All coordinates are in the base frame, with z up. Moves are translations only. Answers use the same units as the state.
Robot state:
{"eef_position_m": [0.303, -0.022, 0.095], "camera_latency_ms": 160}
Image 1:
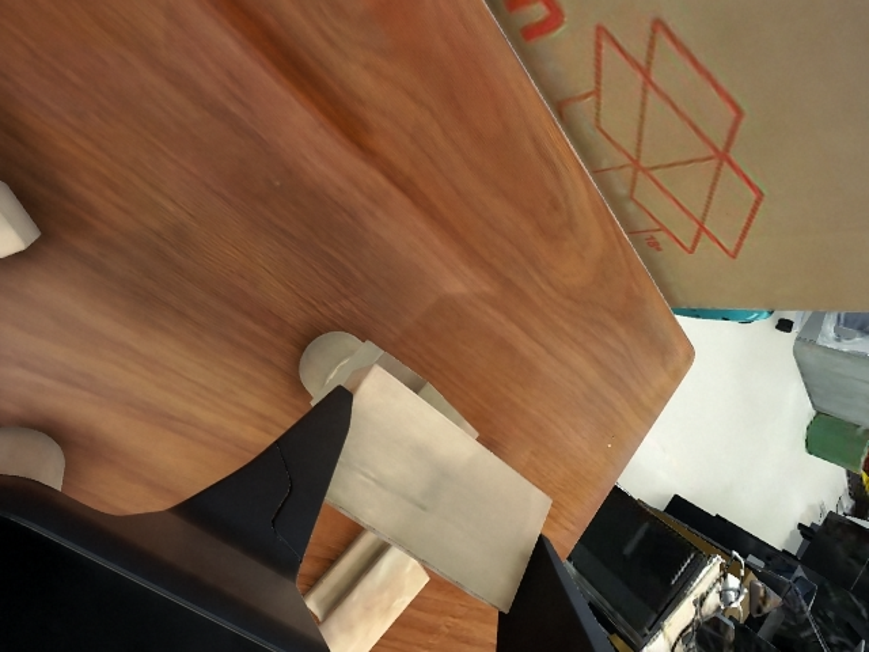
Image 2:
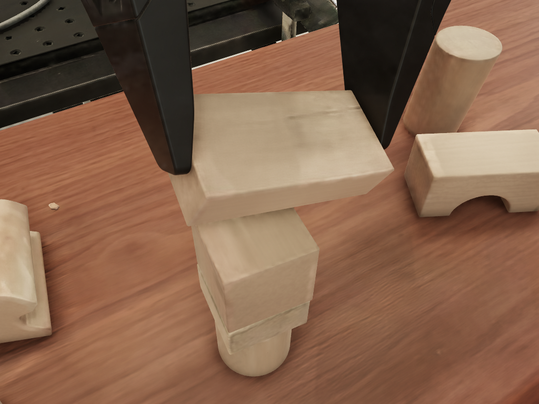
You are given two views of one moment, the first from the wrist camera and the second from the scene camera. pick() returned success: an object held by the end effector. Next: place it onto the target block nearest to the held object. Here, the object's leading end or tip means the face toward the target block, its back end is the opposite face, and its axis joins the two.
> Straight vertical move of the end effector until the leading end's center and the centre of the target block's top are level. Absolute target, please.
[0.303, -0.022, 0.080]
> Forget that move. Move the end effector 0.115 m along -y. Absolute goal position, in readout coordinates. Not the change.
[0.303, -0.137, 0.095]
